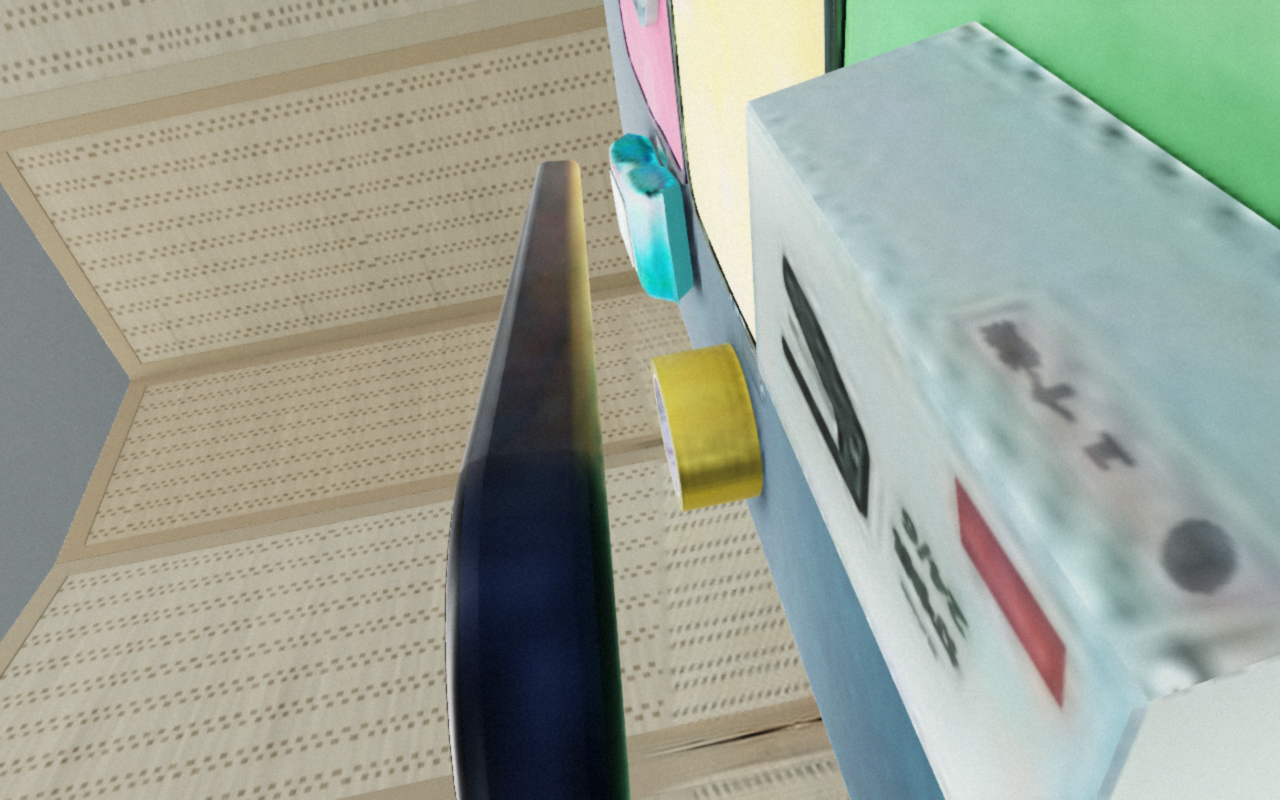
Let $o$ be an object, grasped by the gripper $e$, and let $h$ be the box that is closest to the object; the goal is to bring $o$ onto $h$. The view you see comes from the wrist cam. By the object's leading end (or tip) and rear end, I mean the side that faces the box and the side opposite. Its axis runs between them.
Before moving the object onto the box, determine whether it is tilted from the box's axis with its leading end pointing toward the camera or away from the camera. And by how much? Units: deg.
away, 1°

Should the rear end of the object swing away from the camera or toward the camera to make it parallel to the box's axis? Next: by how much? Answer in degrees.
away, 1°

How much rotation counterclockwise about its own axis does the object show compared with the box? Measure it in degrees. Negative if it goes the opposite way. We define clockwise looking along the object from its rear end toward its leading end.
17

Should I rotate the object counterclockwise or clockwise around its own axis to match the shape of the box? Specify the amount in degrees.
clockwise, 17°

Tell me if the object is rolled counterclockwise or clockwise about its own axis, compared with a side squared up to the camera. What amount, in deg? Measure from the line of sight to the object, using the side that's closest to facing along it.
clockwise, 28°

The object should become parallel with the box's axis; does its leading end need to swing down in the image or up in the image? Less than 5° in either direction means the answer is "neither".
up

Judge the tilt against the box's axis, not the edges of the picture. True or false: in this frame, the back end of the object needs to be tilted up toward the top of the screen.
False
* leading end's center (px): (605, 497)
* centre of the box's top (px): (852, 449)
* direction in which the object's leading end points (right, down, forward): [1.00, -0.08, 0.05]
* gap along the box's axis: 38.7 mm
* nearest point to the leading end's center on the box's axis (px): (606, 499)
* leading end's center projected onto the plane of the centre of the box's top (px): (851, 447)
